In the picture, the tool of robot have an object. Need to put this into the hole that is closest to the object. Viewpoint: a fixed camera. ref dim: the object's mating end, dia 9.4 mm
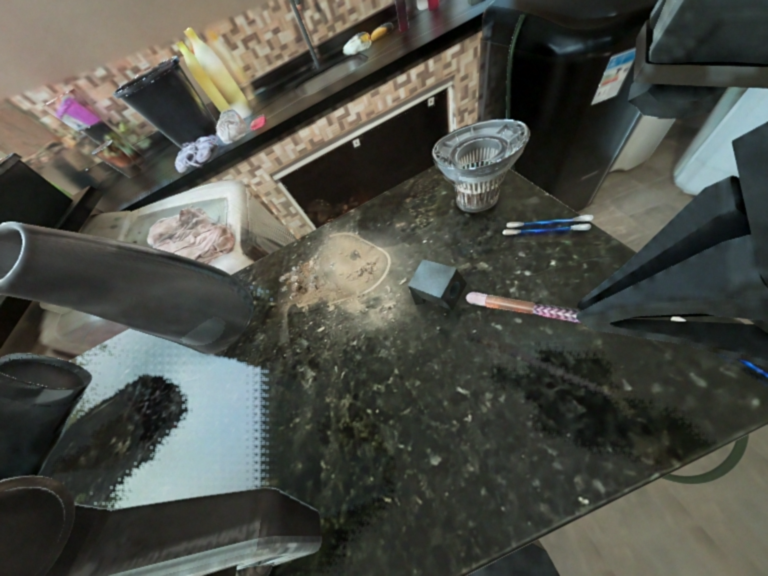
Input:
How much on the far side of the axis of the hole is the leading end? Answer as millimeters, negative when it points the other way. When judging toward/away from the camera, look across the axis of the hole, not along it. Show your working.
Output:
Leading end at (466, 297), hole at (454, 289)
Gap along the axis ≈ 13.0 mm
Pushed straight in, it lands at (452, 292)
Its miss has a component of 0.8 px nearer to the camera
Scale that way ≈ 0.6 px/mm
Offset = 0.8 / 0.6 = 1.3 mm
So: -1.3

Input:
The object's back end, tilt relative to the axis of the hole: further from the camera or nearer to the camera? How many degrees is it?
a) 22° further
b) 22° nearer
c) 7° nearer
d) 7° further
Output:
d

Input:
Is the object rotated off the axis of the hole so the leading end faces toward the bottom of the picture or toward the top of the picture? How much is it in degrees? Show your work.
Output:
Leading end at (466, 297)
50 mm back along its center line: (540, 309)
If it were straight, that would be at (535, 320)
The difference has a component of 12.4 px toward the top of the picture
At about 1.51 px/mm, that's 12.4 / 1.51 = 8.2 mm
Its back end leans asin(8.2 / 50) = 9° that way, so its leading end points toward the bottom of the picture
So: down, 9°

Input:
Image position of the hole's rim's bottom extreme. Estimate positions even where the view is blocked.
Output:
(451, 298)

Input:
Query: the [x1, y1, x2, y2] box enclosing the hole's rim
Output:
[449, 281, 459, 298]

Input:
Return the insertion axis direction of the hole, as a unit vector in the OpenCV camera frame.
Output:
[-0.65, -0.28, 0.71]

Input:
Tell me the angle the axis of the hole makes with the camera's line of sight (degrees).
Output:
61°

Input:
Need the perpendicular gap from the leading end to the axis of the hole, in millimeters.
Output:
2.8 mm
